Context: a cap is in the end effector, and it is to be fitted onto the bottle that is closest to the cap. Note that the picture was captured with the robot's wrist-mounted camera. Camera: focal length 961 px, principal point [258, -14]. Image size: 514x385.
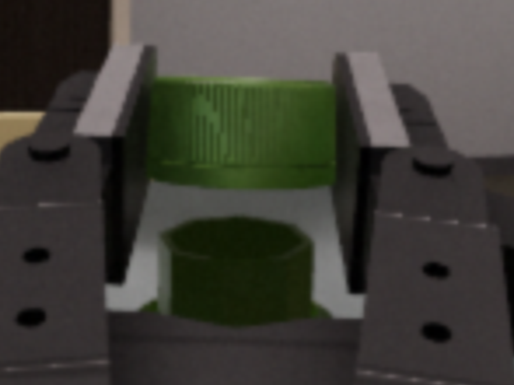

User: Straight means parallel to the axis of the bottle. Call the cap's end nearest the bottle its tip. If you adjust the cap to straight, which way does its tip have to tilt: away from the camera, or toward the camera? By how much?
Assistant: Away from the camera, 8.3 degrees
